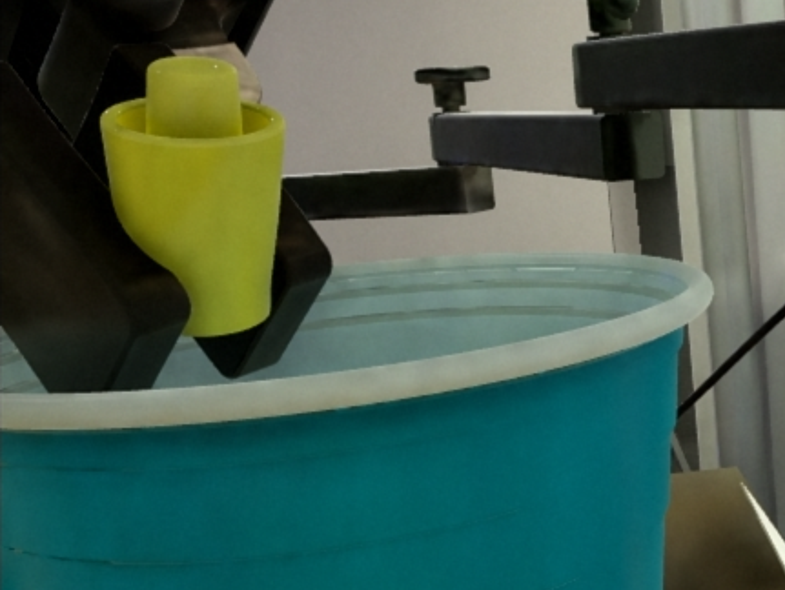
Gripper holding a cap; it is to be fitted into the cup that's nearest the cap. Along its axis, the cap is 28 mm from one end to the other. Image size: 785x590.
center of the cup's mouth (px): (324, 307)
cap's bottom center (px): (201, 310)
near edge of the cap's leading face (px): (200, 336)
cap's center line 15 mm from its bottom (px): (196, 182)
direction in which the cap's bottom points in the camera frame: [-0.10, 0.91, 0.40]
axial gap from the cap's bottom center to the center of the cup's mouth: 3.3 mm
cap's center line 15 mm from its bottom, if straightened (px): (182, 176)
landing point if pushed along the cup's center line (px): (206, 338)
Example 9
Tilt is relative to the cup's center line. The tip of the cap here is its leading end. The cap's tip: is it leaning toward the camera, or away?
away
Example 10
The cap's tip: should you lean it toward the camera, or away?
toward
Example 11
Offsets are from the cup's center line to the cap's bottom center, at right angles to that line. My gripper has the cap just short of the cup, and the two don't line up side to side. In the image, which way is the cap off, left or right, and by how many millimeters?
Left, 13.8 mm
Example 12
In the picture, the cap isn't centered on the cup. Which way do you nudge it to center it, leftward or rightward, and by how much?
Rightward, 13.8 mm
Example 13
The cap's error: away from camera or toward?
Toward the camera.
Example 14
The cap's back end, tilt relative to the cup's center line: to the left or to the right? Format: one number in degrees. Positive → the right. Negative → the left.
6
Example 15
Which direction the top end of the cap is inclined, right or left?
It is inclined to the right.
